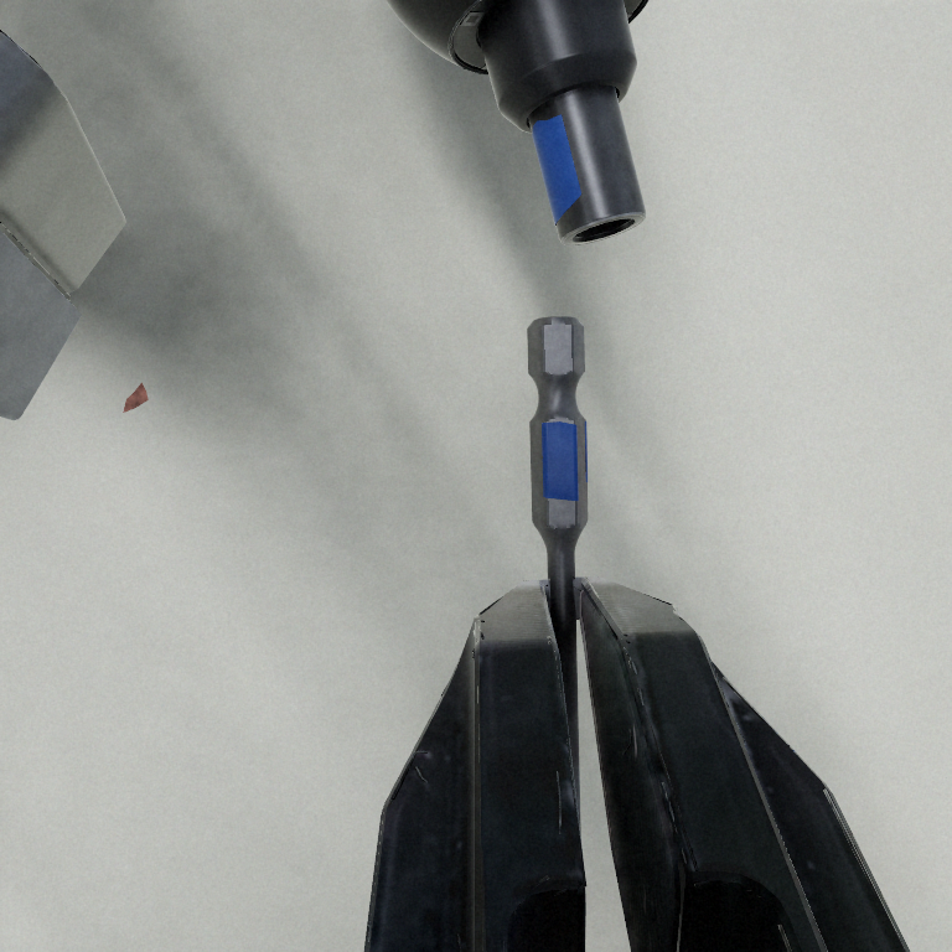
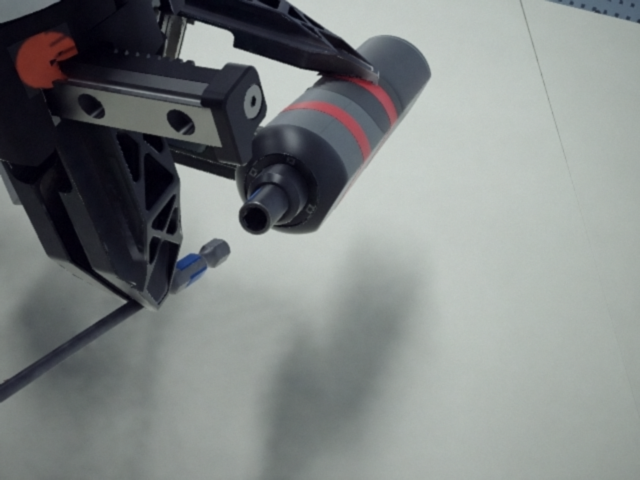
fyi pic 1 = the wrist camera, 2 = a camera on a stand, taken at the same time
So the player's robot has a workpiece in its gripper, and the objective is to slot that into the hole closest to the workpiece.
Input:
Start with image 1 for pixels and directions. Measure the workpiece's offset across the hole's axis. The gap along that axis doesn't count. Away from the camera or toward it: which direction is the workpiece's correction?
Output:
Toward the camera.
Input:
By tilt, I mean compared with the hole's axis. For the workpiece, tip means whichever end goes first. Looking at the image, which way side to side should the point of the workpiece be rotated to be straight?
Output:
Left
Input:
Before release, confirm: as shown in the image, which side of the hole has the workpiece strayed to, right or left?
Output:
Left
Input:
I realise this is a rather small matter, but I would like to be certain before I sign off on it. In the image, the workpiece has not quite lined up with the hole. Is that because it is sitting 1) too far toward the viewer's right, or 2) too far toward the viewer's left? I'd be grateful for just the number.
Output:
2
